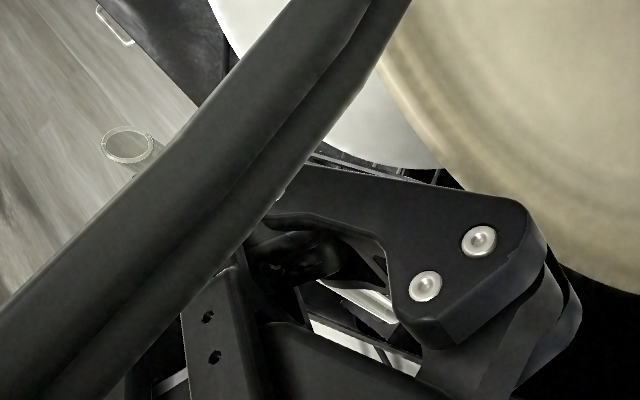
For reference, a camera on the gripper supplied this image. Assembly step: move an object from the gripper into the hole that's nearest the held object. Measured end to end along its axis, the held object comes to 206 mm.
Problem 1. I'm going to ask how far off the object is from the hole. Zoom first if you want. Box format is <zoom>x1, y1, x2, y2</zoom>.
<zoom>340, 280, 440, 380</zoom>
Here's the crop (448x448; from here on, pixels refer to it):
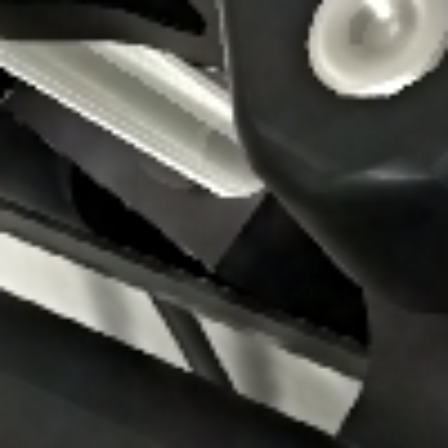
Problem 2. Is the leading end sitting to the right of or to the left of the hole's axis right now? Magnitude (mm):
Right, 5.5 mm
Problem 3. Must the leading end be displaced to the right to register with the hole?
No
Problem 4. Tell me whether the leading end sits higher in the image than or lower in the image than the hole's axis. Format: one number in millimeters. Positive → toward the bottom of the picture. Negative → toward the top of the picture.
+3.5
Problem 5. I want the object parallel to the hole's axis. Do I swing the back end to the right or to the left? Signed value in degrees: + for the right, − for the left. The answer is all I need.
0
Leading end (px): (237, 153)
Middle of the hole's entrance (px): (189, 127)
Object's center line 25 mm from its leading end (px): (162, 105)
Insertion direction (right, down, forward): [0.41, 0.36, 0.84]
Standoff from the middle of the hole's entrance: 0.1 mm
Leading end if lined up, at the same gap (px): (189, 127)
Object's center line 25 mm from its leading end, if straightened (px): (161, 101)
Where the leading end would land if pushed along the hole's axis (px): (237, 153)
